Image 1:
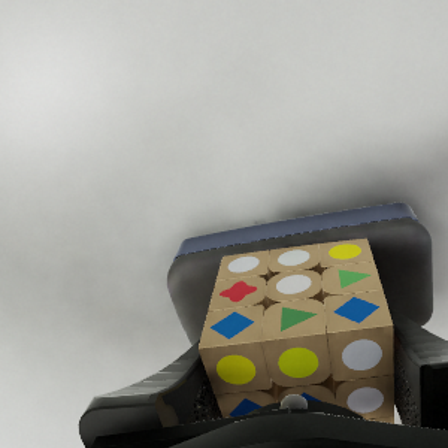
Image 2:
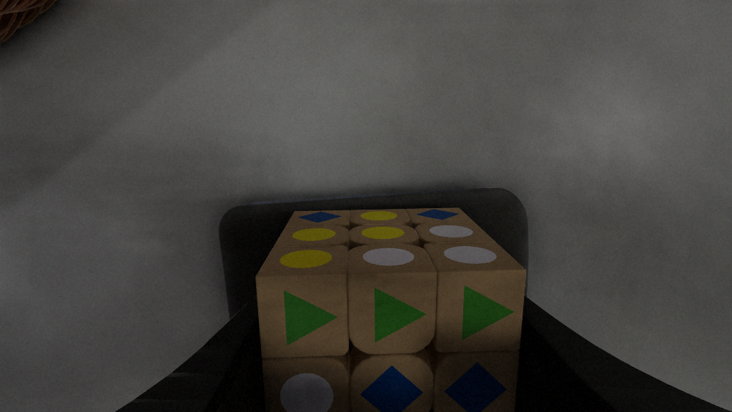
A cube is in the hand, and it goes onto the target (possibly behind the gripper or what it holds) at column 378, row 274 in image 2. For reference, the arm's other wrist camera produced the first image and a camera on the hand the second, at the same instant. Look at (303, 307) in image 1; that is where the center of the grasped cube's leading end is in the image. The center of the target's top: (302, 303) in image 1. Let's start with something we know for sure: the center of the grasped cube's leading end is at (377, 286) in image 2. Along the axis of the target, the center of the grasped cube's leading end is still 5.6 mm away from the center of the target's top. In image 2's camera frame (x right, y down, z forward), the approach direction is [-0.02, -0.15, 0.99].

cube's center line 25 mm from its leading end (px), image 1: (304, 345)
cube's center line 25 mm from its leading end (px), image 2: (382, 322)
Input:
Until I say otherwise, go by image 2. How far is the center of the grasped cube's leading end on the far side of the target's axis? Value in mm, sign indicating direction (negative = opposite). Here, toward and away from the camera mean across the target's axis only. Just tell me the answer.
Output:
+2.4
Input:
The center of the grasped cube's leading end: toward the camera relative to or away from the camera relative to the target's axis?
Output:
away
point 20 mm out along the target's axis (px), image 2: (381, 294)
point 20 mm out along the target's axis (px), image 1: (304, 335)
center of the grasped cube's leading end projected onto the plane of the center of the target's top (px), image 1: (303, 298)
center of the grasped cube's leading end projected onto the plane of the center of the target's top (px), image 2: (376, 281)
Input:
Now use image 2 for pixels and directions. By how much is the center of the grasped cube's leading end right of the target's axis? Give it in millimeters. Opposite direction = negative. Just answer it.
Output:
-0.8
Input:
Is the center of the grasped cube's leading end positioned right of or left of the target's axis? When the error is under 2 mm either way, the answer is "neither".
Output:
neither
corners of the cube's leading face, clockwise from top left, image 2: (293, 210), (459, 207), (453, 354), (301, 359)
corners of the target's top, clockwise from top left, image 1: (161, 277), (429, 231), (431, 327), (200, 363)
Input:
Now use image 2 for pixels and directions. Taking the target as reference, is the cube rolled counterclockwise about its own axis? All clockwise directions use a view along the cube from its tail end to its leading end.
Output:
no
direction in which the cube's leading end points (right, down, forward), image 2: [-0.03, -0.23, 0.97]
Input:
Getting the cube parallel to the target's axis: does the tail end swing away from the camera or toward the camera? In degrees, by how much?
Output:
5° toward
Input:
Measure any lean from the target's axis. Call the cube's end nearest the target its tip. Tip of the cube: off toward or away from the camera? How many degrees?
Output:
Toward, 5°
